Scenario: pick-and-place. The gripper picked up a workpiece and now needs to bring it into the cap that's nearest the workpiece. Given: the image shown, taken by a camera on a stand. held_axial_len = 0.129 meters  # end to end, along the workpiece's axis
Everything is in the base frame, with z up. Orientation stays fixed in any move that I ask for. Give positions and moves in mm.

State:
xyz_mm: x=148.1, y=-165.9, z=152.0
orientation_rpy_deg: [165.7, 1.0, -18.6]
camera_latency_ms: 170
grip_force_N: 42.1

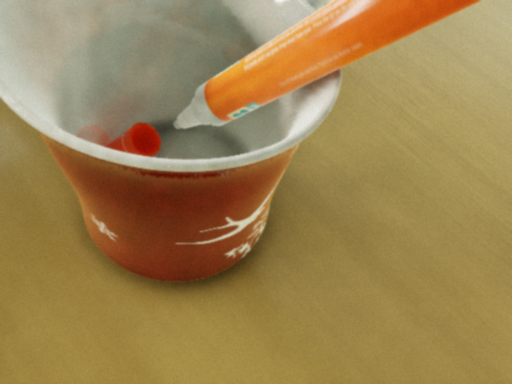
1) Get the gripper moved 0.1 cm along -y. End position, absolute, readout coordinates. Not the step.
x=148.1, y=-166.9, z=152.0
